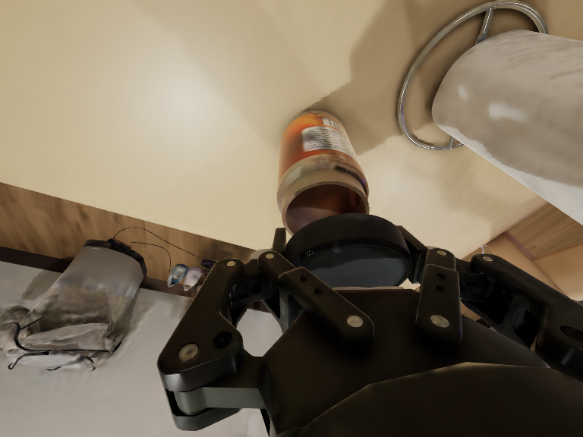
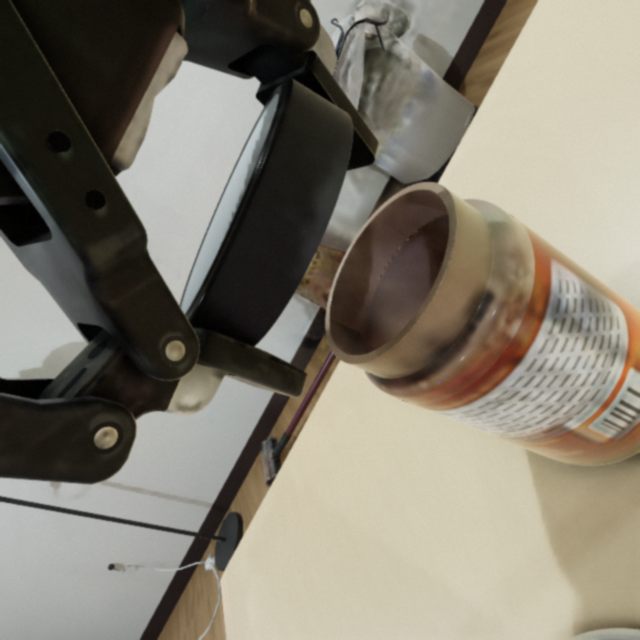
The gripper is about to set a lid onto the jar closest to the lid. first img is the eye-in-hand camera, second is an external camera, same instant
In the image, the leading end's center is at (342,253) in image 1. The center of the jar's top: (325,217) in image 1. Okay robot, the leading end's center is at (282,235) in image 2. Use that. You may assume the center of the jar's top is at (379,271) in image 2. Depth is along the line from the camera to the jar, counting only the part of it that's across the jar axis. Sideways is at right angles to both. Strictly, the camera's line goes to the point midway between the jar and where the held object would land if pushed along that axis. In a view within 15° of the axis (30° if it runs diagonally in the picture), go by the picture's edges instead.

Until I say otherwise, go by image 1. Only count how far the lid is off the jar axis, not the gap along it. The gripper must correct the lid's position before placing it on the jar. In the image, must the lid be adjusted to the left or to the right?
To the left

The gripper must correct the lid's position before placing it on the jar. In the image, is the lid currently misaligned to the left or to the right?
To the right

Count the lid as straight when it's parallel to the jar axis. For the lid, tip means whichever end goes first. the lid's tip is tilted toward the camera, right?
yes
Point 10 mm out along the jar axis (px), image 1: (326,226)
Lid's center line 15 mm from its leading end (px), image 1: (346,274)
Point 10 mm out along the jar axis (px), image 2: (356,258)
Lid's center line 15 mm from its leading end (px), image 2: (234,212)
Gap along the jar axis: 0.037 m
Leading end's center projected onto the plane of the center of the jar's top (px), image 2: (379,287)
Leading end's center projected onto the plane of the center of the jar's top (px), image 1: (333,214)

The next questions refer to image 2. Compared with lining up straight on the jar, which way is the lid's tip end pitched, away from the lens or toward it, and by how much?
Toward the lens, 3°

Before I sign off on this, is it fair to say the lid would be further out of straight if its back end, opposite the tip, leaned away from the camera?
Yes
